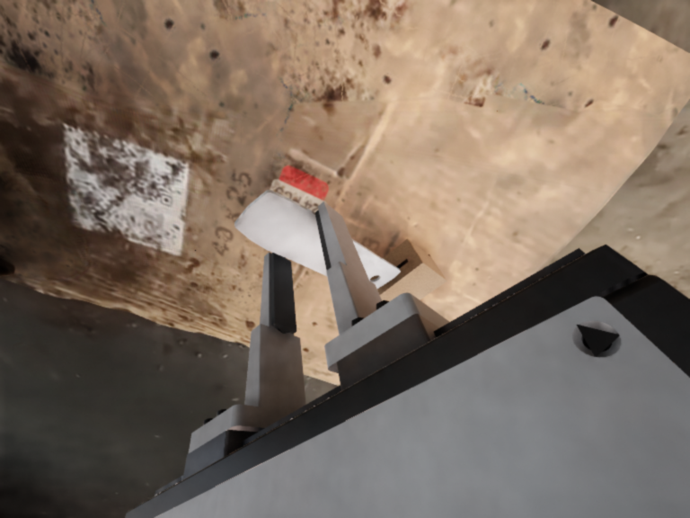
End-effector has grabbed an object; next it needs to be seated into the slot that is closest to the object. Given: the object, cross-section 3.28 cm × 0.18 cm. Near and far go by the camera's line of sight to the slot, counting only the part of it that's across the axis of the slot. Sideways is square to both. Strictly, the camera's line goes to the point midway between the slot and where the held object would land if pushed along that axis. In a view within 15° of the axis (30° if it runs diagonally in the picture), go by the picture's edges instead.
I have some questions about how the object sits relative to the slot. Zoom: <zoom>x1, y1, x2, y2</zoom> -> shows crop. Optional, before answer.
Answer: <zoom>270, 180, 470, 380</zoom>
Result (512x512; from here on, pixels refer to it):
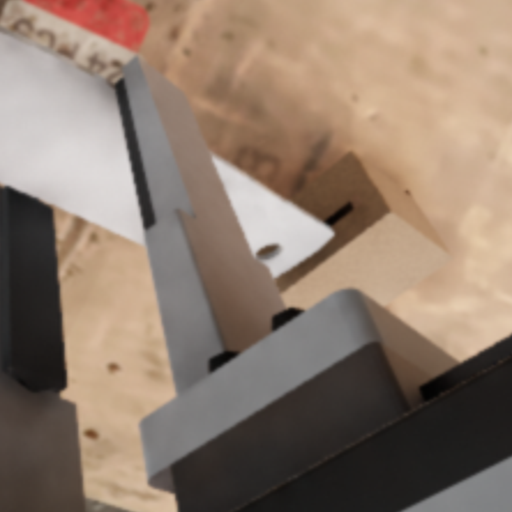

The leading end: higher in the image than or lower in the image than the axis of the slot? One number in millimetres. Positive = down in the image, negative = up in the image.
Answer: 8.7

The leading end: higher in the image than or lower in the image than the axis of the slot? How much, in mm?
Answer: 8.7 mm lower

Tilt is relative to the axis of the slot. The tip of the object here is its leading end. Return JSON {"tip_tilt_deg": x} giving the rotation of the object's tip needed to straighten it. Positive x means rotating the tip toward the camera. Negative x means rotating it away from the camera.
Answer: {"tip_tilt_deg": 7}

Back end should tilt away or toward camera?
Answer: away

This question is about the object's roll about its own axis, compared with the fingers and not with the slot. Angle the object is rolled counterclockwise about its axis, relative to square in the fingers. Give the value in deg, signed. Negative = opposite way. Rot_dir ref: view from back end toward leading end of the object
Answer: -2

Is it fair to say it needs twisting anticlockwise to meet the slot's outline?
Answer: Yes

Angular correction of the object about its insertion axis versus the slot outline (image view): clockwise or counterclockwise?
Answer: counterclockwise

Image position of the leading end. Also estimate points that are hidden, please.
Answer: (292, 264)

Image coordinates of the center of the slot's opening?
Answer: (307, 239)

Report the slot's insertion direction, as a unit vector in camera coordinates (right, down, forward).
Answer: [0.66, 0.37, 0.65]

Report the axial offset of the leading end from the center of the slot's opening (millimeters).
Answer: 3.2

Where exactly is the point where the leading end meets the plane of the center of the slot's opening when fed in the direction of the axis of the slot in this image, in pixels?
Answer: (298, 267)
